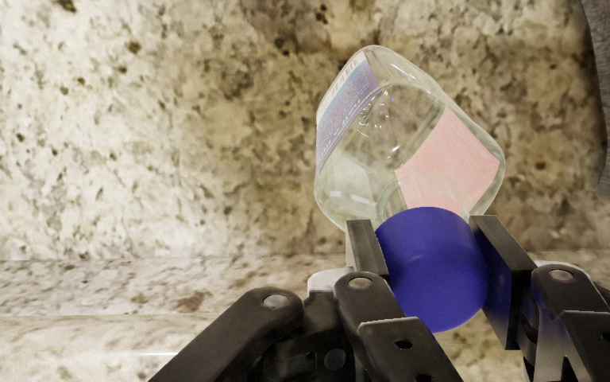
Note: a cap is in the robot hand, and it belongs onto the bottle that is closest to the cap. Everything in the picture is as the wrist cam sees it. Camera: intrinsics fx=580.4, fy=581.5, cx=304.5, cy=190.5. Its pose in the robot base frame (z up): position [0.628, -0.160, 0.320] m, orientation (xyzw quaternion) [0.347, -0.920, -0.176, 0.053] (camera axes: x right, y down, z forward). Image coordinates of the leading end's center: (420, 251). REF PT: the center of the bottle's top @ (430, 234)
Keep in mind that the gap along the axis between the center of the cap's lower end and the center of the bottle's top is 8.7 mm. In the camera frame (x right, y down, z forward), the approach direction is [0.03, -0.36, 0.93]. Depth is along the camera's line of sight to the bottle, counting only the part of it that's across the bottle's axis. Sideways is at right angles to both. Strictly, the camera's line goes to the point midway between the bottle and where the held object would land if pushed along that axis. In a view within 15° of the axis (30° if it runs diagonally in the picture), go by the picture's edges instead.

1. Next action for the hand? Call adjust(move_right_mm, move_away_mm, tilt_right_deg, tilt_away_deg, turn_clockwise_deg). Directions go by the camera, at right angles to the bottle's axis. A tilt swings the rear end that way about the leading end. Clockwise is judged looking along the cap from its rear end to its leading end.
adjust(4.6, 0.4, 2, -10, 0)
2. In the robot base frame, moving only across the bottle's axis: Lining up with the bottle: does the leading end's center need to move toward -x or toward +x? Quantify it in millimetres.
-x, 2.4 mm
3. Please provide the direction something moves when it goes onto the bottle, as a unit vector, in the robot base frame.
[0.00, 0.00, -1.00]
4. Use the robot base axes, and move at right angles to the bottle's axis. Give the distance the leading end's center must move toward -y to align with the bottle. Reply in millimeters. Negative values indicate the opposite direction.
4.0
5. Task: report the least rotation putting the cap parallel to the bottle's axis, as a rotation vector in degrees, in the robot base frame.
[6, 9, 0]
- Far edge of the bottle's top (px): (444, 269)
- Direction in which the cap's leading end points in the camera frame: [-0.02, -0.52, 0.85]
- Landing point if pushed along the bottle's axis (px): (415, 238)
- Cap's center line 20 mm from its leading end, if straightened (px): (433, 287)
